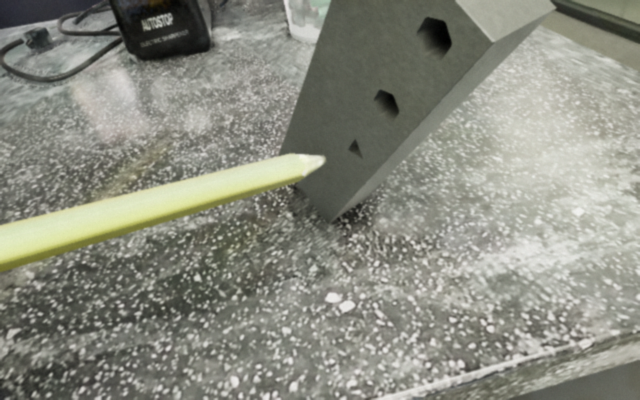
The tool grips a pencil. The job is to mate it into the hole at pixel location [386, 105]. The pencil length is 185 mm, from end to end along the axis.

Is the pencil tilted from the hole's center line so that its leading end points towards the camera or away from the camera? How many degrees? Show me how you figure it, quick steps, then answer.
If it were straight, the pencil would be seen about 62° from end-on
It's seen about 52° from end-on
Its back end leans 62 - 52 = 10° towards the camera, so its leading end points away from the camera
Answer: Away, 10 deg

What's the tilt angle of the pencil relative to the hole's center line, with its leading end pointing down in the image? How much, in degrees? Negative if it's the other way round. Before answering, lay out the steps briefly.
Leading end at [324, 159]
50 mm back along its center line: [155, 205]
If it were straight, that would be at [170, 249]
The difference has a component of 44.2 px up in the image
At about 4.28 px/mm, that's 44.2 / 4.28 = 10.3 mm
Its back end leans asin(10.3 / 50) = 12° that way, so its leading end points down in the image
Answer: 12

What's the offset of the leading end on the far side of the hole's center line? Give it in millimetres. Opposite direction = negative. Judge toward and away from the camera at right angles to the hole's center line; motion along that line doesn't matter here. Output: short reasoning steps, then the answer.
Leading end at [324, 159], hole at [386, 105]
Gap along the axis ≈ 22.3 mm
Pushed straight in, it lands at [376, 128]
Its miss has a component of 19.0 px away from the camera
Scale that way ≈ 2.04 px/mm
Offset = 19.0 / 2.04 = 9.3 mm
Answer: 9.3
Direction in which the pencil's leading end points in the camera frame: [0.77, -0.27, 0.58]
